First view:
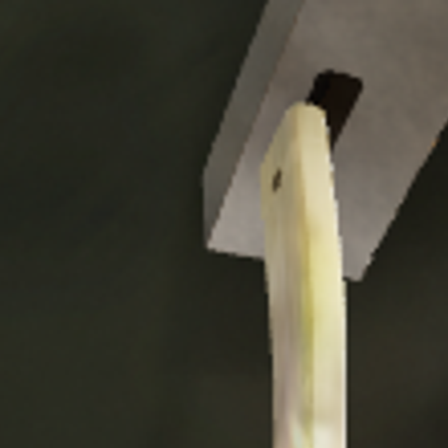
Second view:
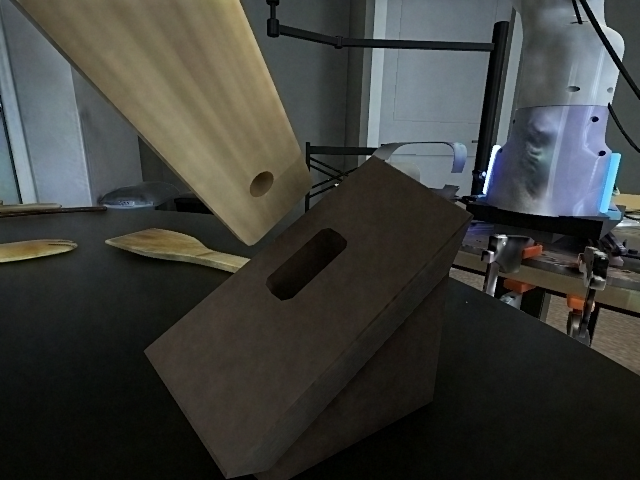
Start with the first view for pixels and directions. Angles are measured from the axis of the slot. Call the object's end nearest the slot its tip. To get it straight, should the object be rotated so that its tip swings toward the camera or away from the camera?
Away from the camera
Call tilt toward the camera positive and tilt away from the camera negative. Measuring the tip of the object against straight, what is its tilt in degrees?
+9°
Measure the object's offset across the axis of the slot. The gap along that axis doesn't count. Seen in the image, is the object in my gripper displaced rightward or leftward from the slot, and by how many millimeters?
Leftward, 7 mm
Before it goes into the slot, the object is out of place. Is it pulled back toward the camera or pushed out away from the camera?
Pulled back
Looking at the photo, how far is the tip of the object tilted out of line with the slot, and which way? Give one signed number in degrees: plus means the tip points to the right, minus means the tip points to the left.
3°
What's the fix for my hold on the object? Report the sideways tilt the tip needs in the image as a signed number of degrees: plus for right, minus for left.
-3°
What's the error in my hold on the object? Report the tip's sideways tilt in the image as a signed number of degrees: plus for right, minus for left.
3°
